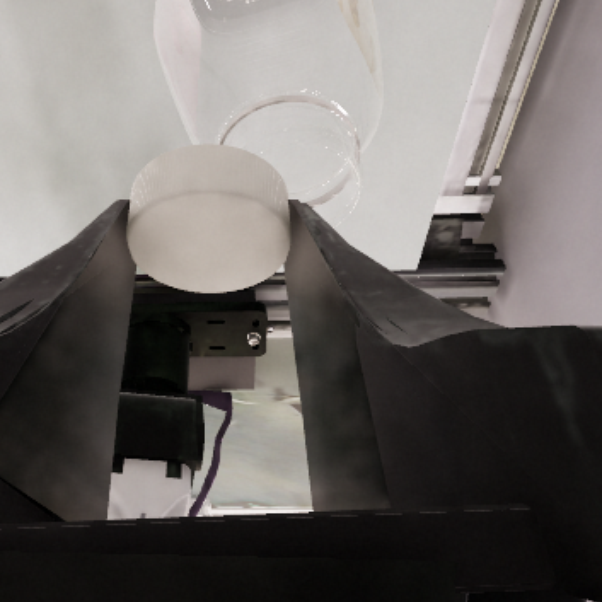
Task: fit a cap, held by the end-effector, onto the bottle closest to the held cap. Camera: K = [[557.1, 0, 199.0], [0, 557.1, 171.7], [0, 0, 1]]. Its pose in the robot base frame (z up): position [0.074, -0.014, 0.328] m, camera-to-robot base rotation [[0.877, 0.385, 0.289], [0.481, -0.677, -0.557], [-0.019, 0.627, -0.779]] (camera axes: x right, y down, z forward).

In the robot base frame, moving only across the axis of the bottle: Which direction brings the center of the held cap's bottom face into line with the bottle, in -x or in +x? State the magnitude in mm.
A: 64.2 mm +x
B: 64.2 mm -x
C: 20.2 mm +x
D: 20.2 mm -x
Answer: C
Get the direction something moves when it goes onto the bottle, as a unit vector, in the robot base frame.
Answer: [0.00, 0.00, -1.00]
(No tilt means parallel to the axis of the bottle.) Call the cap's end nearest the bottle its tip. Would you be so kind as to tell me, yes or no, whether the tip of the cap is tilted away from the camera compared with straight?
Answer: No
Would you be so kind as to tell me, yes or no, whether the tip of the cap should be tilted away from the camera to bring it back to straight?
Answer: Yes
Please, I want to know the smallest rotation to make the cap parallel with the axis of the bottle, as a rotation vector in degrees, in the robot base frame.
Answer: [-5, -2, 0]
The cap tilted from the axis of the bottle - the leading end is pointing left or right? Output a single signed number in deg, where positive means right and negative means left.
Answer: 1.3
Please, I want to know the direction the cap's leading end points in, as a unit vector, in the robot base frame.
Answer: [-0.04, 0.09, -1.00]
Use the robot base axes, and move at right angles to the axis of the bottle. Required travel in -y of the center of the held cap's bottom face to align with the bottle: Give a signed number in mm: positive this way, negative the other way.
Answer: -11.6
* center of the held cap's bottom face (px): (209, 202)
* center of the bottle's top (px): (293, 194)
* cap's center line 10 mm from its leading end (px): (208, 230)
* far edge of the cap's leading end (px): (217, 250)
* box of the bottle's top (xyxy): [226, 140, 362, 241]
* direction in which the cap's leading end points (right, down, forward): [0.03, -0.70, 0.71]
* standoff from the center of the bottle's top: 2.9 mm
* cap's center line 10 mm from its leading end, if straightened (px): (209, 227)
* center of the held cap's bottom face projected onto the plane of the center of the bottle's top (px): (209, 195)
